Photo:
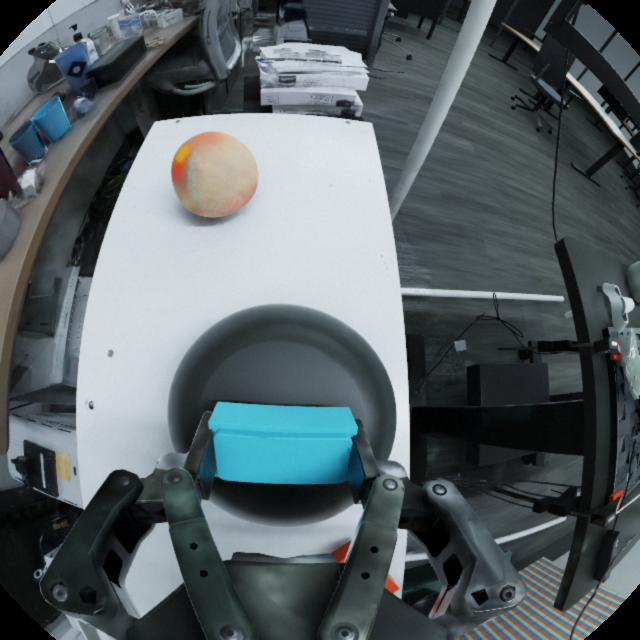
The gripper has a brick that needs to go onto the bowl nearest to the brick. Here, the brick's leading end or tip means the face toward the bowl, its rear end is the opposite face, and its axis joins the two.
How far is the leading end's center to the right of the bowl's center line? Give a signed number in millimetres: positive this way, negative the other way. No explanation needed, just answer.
0.5
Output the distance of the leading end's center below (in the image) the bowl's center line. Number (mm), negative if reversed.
4.0
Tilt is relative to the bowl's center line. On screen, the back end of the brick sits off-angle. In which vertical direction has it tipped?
Down
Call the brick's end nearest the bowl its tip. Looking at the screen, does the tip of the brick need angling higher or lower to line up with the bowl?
Lower
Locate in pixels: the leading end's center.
x=282, y=433
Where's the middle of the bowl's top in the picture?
x=281, y=423
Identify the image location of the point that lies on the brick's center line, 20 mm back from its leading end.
x=282, y=457
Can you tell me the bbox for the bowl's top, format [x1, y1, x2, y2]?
[190, 332, 372, 510]
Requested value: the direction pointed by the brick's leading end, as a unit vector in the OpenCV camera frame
[-0.11, -0.19, 0.98]
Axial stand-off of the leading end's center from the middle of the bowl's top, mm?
Unclear when looking along the axis: about 5 to 21 mm. A side view would settle it.
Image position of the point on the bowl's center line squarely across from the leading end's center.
x=281, y=425
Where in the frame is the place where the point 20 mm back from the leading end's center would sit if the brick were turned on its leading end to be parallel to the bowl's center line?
x=282, y=439
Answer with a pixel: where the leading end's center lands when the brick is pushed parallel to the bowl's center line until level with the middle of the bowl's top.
x=282, y=431
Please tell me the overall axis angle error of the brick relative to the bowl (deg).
26 degrees
